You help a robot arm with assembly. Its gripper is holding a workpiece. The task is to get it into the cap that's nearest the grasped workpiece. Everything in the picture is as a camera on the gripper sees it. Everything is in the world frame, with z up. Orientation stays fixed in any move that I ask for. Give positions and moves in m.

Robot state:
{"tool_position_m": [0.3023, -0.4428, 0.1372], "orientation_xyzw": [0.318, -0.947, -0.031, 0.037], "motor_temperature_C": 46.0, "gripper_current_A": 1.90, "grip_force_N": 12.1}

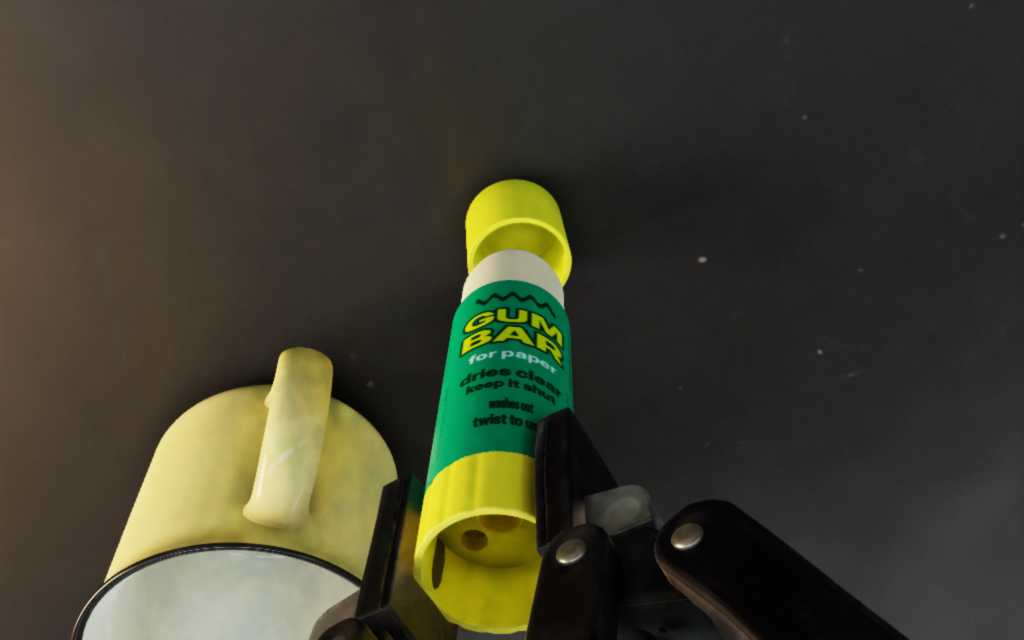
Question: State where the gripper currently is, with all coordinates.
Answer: [0.3023, -0.4428, 0.1372]

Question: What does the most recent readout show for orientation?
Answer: [0.318, -0.947, -0.031, 0.037]

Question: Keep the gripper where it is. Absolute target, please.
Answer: [0.3023, -0.4428, 0.1372]

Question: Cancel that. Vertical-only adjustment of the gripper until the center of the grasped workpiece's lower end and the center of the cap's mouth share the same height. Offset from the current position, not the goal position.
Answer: [0.0000, 0.0000, -0.0242]
